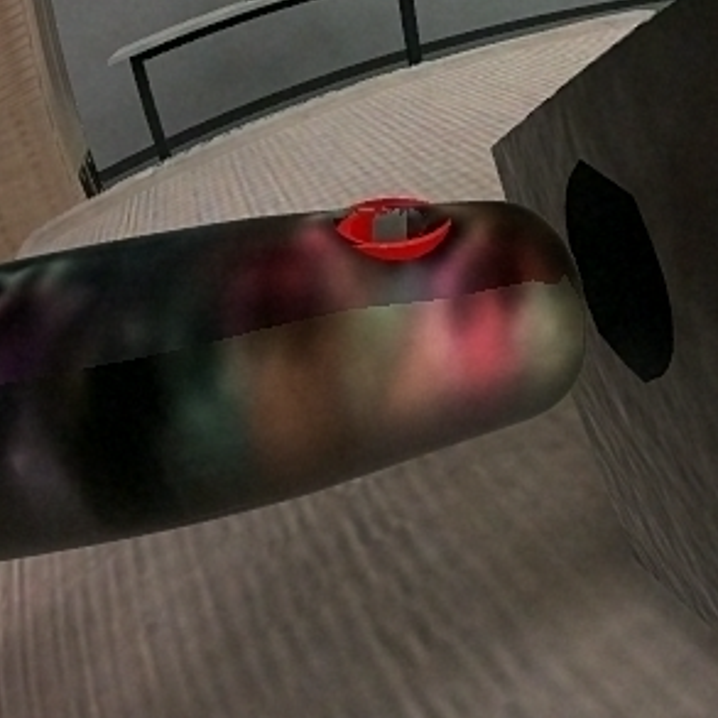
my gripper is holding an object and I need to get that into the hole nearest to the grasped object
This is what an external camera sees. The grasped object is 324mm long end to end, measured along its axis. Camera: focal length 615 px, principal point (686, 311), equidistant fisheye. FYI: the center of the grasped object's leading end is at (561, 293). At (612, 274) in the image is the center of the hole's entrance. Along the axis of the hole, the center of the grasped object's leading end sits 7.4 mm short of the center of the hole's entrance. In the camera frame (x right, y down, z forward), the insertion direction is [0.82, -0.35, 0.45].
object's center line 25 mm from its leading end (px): (367, 341)
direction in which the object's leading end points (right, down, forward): [0.78, -0.22, 0.58]
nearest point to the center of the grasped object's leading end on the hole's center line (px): (561, 294)
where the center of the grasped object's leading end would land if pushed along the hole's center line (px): (612, 274)

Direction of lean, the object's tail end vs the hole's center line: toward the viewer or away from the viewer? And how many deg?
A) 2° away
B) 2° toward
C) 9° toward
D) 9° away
C

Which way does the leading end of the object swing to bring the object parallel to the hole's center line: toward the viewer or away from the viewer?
toward

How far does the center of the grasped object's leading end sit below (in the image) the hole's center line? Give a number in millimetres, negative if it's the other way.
-0.1

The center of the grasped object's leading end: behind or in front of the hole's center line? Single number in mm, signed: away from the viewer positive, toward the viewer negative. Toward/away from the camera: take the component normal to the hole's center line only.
-0.2

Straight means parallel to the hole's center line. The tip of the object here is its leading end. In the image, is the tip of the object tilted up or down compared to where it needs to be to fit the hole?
down
